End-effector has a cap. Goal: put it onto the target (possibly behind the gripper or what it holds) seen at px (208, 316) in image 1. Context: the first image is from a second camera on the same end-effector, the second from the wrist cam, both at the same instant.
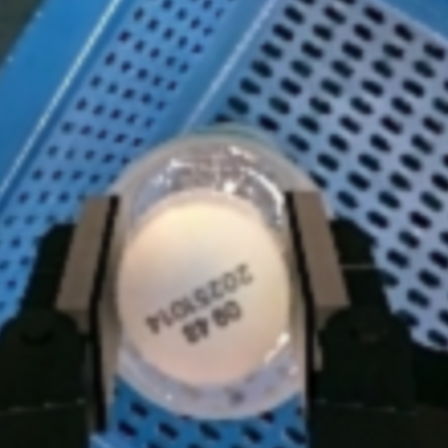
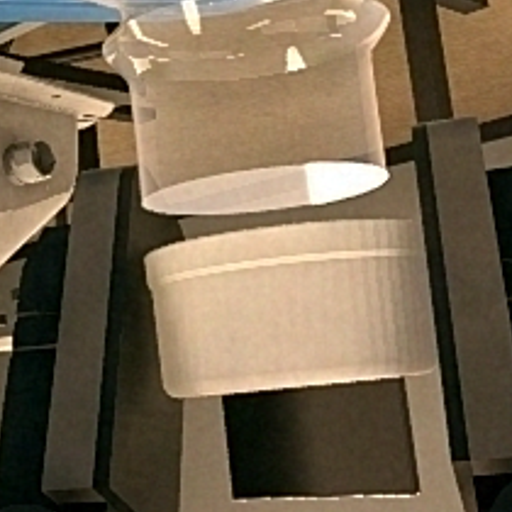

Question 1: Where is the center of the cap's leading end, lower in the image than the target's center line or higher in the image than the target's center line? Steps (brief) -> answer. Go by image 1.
Leading end at [204, 275], target at [208, 316]
Gap along the axis ≈ 4.6 mm
Pushed straight on, it lands at [205, 271]
Its miss has a component of 45.5 px up in the image
Scale that way ≈ 5.74 px/mm
Offset = 45.5 / 5.74 = 7.9 mm
Answer: higher

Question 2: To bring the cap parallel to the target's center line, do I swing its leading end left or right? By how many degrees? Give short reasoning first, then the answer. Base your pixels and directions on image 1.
Leading end at [204, 275]
10 mm back along its center line: [202, 286]
If it were straight, that would be at [202, 286]
The difference has a component of 0.6 px right
At about 5.93 px/mm, that's 0.6 / 5.93 = 0.1 mm
Its rear end leans asin(0.1 / 10) = 1° that way, so its leading end points left
Answer: 1 deg right

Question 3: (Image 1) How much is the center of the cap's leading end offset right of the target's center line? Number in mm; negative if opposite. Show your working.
Leading end at [204, 275], target at [208, 316]
Gap along the axis ≈ 4.6 mm
Pushed straight on, it lands at [205, 271]
Its miss has a component of 2.6 px left
Scale that way ≈ 5.48 px/mm
Offset = 2.6 / 5.48 = 0.5 mm
Answer: -0.5
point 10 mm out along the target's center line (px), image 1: [206, 329]
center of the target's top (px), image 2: [263, 191]
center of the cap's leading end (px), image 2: [286, 243]
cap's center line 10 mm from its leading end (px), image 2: [296, 337]
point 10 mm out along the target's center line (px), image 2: [275, 289]
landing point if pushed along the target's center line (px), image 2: [280, 201]

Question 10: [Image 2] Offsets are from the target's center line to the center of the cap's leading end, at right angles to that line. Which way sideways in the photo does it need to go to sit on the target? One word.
left

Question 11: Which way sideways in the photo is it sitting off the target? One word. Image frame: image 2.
right
